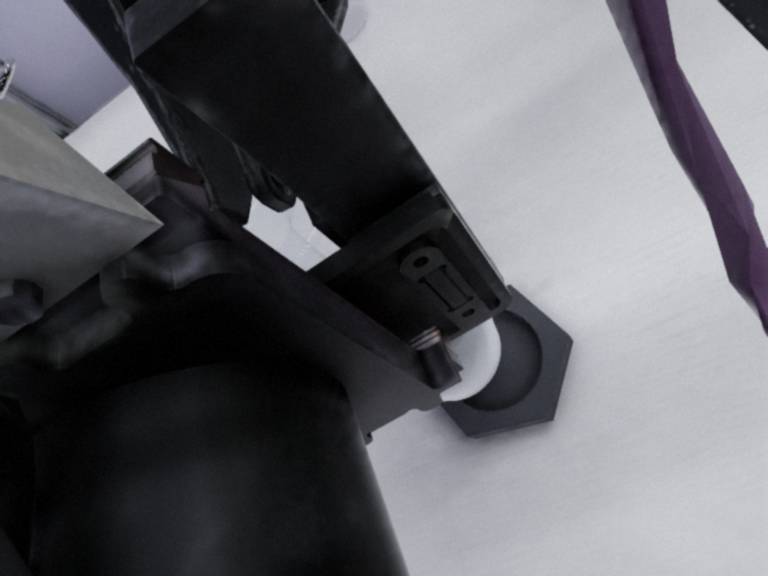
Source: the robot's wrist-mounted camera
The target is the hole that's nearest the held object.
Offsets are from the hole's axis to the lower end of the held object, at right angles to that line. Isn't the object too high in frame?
Yes
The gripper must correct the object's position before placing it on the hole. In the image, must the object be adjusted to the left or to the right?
To the right
